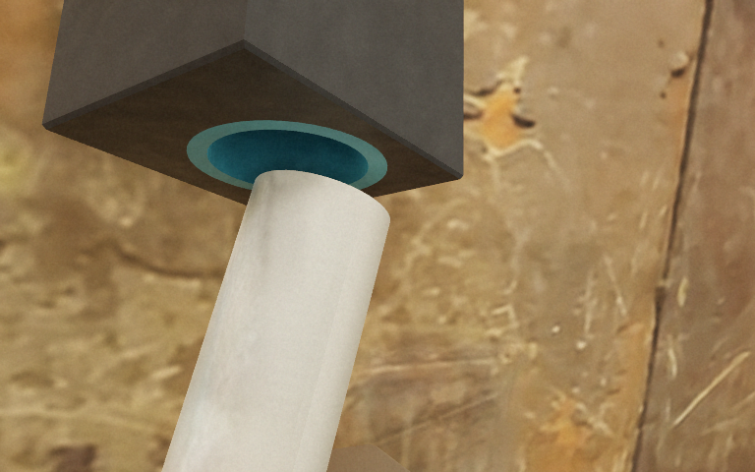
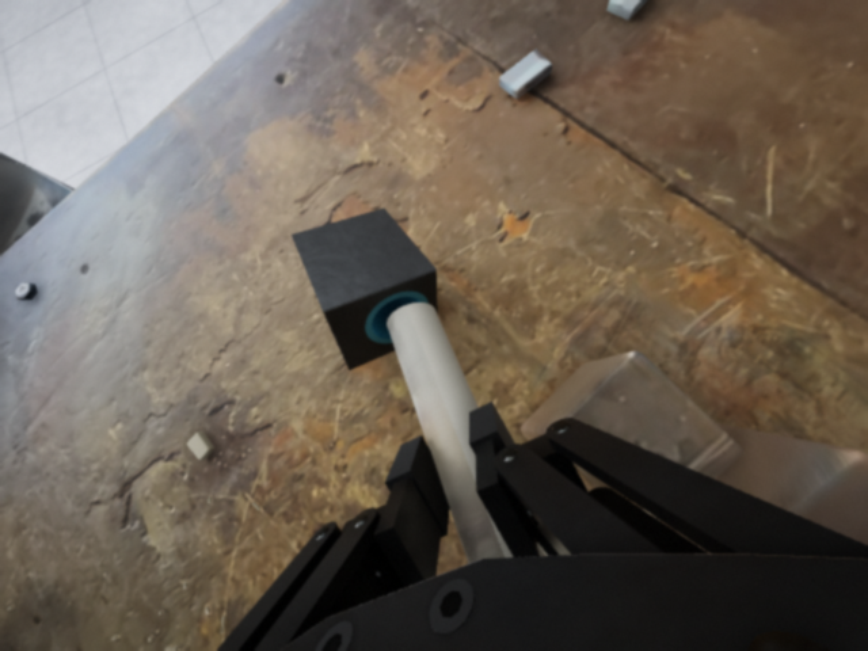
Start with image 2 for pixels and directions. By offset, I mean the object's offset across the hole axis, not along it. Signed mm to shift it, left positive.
4.1 mm

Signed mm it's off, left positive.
-4.1 mm

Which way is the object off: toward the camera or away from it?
Toward the camera, 2.3 mm.

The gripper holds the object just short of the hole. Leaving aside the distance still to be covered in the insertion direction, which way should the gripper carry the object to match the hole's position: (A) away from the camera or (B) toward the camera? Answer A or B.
A

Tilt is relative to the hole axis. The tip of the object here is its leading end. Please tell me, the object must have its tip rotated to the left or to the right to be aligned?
To the left.

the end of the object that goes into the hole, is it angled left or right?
right

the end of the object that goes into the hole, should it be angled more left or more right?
left

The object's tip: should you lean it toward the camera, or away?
away

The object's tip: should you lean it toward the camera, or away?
away
